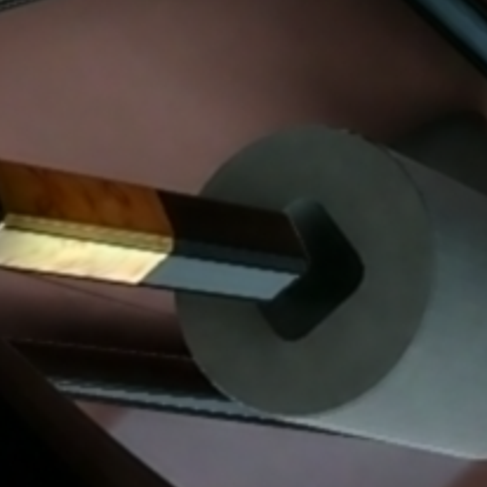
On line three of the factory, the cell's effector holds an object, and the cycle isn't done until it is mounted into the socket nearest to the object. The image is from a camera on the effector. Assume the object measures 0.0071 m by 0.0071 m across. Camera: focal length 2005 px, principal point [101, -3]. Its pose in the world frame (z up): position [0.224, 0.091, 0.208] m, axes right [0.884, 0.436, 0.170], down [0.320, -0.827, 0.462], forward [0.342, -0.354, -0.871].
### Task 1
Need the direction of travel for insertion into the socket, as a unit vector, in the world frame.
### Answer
[0.83, -0.27, -0.48]
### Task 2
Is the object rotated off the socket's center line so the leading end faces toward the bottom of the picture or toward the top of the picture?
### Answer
up
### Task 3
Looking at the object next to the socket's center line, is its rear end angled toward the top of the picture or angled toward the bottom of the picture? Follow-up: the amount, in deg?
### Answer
7 degrees down
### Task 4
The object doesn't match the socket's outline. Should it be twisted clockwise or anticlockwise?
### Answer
anticlockwise
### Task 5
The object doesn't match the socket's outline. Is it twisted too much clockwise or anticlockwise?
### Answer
clockwise
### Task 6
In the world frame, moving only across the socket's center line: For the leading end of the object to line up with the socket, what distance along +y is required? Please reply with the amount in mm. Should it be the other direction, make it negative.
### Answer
-1
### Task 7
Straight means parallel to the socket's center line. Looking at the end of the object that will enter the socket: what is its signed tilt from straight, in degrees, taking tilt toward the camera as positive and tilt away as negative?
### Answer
12°
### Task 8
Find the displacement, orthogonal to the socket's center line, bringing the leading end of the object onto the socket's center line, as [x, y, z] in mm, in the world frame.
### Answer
[-1.7, -1.4, -2.1]
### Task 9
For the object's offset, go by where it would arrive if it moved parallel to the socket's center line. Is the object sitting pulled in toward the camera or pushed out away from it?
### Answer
Pulled in toward the camera, 3 mm.
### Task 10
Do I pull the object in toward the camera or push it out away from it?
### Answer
Push it out away from the camera, 3 mm.
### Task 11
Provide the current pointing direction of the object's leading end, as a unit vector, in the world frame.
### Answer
[0.92, -0.08, -0.37]
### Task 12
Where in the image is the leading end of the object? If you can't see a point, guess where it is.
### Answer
[277, 257]
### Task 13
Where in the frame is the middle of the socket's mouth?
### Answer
[298, 268]
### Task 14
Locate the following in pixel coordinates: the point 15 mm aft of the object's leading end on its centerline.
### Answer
[164, 239]
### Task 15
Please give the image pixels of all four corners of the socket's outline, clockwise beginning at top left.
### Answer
[225, 262], [308, 186], [374, 274], [287, 352]
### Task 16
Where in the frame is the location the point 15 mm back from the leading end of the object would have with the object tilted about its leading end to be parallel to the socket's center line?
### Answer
[196, 229]
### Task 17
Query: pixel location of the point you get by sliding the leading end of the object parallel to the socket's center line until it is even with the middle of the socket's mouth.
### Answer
[326, 274]
